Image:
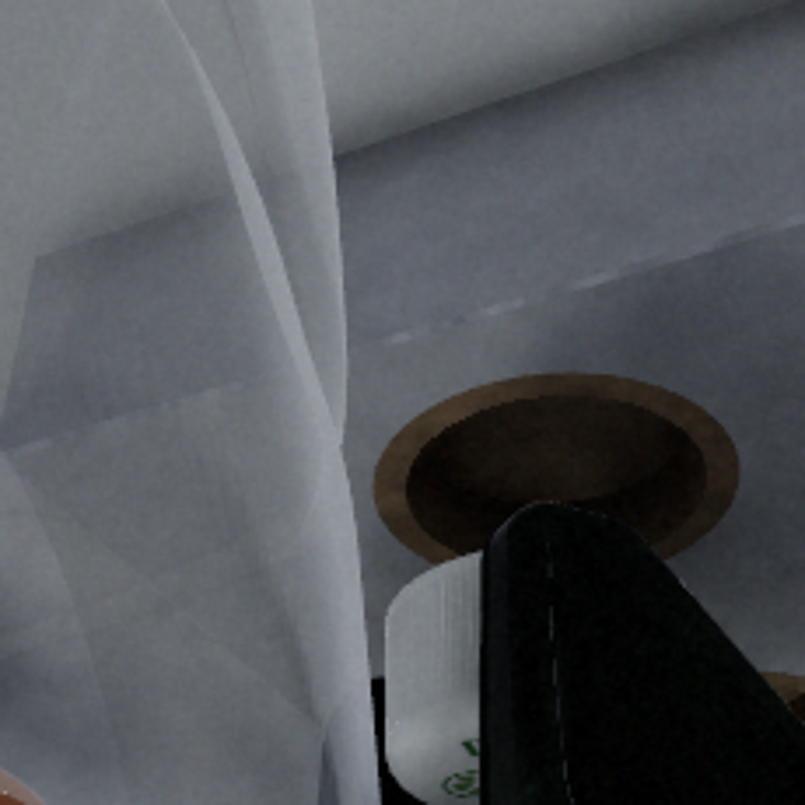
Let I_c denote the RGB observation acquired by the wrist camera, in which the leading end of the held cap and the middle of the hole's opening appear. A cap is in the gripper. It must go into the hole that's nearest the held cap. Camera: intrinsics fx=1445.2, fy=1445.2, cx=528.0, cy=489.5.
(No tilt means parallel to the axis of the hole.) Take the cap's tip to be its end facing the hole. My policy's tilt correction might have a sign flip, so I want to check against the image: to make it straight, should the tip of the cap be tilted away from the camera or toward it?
The tip should be tilted away from the camera.
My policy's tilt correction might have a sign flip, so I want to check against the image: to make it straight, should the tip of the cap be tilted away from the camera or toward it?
The tip should be tilted away from the camera.
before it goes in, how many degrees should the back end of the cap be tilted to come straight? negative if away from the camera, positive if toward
+1.5°
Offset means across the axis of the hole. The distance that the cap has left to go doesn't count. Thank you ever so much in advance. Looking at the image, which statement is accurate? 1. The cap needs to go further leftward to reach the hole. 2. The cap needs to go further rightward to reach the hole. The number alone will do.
2
